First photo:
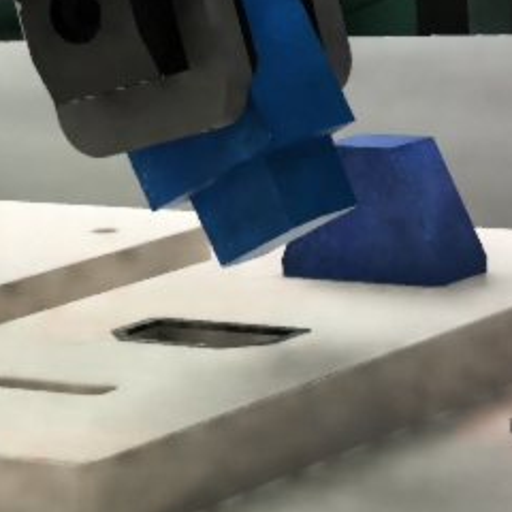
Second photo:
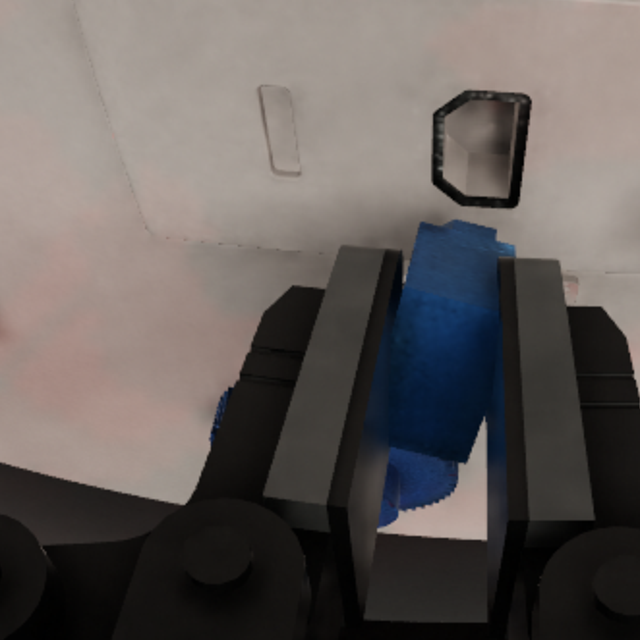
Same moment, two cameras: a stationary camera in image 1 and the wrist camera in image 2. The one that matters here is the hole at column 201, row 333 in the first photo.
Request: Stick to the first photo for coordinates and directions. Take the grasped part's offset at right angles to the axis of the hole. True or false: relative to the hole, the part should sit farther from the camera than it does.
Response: True
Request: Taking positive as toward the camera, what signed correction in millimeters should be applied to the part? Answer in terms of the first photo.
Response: -9.4 mm
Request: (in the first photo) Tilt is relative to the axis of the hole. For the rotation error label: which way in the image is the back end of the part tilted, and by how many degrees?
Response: Left, 20°
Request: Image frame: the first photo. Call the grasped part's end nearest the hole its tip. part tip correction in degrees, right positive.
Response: -20
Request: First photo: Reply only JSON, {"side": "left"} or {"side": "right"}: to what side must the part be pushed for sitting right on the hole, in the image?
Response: {"side": "left"}
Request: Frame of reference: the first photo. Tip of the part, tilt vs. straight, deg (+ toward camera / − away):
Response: 15°
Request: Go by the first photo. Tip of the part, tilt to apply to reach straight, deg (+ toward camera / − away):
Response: -15°
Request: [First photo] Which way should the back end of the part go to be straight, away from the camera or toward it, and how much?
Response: Toward the camera, 15 degrees.
